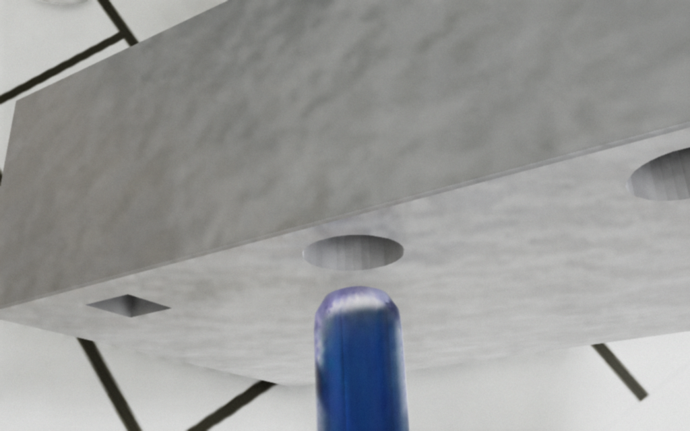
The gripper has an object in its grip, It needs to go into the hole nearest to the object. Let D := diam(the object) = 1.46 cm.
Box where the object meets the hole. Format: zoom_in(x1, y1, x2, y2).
zoom_in(210, 101, 540, 431)
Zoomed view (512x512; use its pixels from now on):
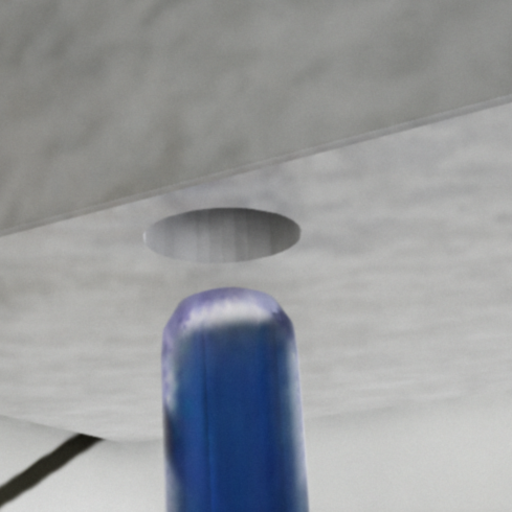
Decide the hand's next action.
Swing the object's tail end 4 degrees to the far side, pivoting on its leading end. Shift the object 9.1 mm to the near side. Then guide it straight in.
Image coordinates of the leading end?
(226, 296)
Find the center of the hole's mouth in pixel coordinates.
(222, 237)
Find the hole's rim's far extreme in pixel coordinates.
(223, 263)
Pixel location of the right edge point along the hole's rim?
(301, 234)
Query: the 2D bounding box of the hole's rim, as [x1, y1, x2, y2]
[144, 207, 300, 263]
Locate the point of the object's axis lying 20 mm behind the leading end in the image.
(236, 482)
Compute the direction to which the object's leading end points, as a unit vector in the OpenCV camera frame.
[-0.04, -0.89, 0.46]
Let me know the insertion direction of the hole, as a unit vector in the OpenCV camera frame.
[-0.03, -0.92, 0.40]
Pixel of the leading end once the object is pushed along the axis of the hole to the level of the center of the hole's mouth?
(225, 265)
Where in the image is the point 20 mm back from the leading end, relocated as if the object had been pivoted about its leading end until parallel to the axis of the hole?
(233, 485)
